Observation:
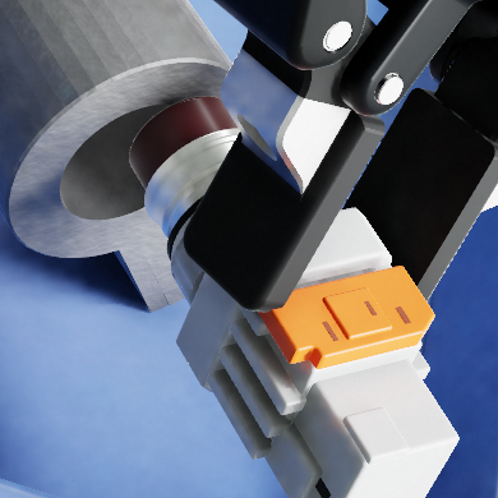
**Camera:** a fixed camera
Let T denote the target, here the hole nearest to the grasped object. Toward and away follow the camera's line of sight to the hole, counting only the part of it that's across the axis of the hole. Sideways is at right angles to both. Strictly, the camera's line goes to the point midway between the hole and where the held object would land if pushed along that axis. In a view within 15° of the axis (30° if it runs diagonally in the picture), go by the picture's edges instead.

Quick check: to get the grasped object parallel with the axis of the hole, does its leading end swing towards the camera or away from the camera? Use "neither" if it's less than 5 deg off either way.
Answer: neither
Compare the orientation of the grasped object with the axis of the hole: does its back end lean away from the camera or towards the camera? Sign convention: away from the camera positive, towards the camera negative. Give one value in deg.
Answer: 1.9
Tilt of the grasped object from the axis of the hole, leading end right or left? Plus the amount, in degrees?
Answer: Right, 1.5 deg
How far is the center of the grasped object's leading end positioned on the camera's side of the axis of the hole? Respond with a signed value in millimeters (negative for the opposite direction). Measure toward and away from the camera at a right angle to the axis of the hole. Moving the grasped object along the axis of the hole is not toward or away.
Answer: 2.4
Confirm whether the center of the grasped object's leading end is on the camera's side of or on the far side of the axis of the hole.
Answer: Camera's side
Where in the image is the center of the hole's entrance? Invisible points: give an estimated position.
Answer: (132, 163)
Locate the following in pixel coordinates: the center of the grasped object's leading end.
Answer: (178, 133)
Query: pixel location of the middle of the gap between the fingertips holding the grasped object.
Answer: (291, 292)
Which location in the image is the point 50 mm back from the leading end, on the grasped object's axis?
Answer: (310, 344)
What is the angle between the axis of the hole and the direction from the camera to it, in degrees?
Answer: 55.7 deg
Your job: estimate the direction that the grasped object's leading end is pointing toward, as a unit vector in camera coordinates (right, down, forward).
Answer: [-0.43, -0.73, 0.54]
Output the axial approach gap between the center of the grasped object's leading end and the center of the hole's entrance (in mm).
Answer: 1.7 mm
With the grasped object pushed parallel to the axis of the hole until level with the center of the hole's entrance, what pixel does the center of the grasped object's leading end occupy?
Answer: (174, 126)
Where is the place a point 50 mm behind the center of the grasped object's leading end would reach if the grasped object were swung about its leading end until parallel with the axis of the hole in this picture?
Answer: (314, 336)
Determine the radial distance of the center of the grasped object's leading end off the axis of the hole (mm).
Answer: 10.3 mm
